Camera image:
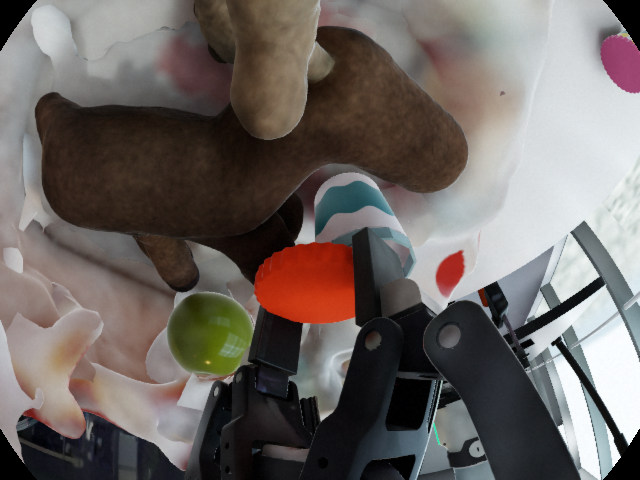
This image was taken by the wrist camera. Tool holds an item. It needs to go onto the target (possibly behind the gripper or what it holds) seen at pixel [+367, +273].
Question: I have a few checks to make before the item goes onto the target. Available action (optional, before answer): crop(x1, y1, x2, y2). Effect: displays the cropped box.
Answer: crop(170, 160, 470, 460)
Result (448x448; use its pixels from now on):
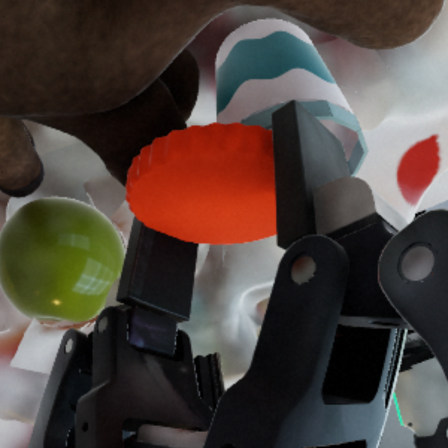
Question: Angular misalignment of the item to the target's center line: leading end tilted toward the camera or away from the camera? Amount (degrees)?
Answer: 0°
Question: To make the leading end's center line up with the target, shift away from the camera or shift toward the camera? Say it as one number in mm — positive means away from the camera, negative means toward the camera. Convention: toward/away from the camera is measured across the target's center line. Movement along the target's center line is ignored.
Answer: +6.6
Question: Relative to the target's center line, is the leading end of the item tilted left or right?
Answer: Right
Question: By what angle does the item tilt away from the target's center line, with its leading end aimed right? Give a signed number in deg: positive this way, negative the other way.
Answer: +4
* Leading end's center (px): (222, 183)
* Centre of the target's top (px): (294, 169)
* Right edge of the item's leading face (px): (316, 170)
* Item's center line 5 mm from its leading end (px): (223, 198)
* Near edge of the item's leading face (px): (201, 121)
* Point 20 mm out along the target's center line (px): (309, 229)
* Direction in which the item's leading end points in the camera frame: [-0.03, -0.74, 0.67]
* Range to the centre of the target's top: 11.4 cm
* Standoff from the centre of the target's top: 4.4 mm
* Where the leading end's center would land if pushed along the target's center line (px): (221, 170)
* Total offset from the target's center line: 22.0 mm
